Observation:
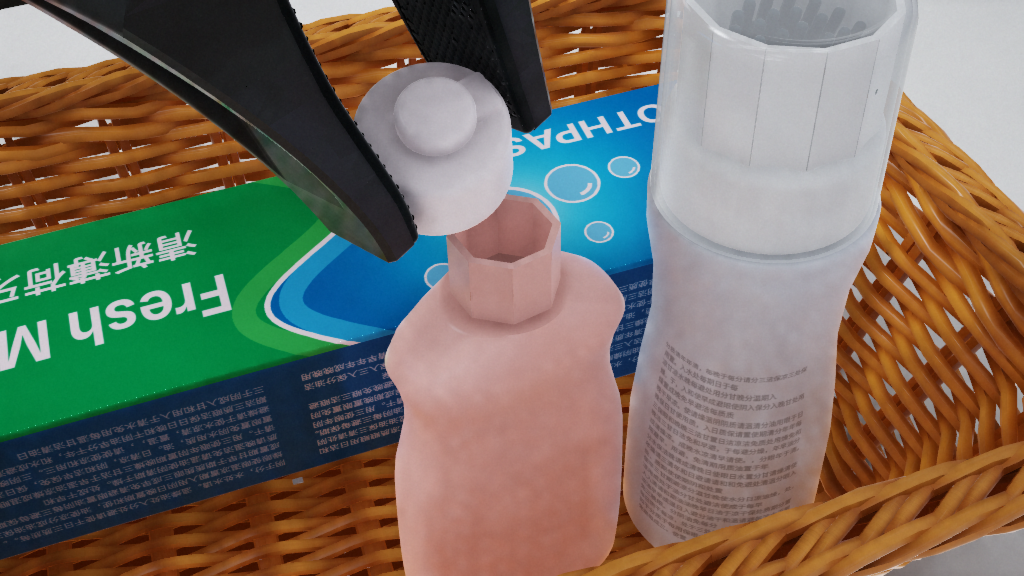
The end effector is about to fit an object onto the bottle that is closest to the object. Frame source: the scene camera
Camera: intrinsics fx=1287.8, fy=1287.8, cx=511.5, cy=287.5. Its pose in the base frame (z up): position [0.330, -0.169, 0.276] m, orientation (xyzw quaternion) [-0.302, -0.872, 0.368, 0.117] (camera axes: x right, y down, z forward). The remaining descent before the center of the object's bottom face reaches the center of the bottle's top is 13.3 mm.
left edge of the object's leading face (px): (362, 177)
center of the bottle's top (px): (503, 229)
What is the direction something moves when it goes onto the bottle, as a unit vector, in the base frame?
[0.00, 0.00, -1.00]
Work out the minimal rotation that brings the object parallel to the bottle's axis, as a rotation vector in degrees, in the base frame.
[15, -13, 0]
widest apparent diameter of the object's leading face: 151 px
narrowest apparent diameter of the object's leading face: 129 px
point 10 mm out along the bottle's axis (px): (501, 185)
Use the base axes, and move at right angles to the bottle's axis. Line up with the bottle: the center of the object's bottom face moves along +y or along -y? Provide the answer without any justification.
+y
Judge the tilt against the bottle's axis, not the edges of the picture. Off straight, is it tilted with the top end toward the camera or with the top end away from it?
Top toward
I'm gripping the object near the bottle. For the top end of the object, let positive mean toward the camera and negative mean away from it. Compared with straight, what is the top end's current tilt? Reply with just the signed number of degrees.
20
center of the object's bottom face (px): (438, 172)
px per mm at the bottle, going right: 5.7
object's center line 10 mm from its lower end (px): (433, 140)
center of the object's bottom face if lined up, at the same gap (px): (501, 170)
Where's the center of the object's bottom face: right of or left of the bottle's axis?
left
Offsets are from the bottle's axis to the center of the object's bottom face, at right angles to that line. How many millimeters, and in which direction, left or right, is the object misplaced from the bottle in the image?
10.6 mm, left
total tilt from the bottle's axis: 20°
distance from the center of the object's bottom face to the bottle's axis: 10.6 mm
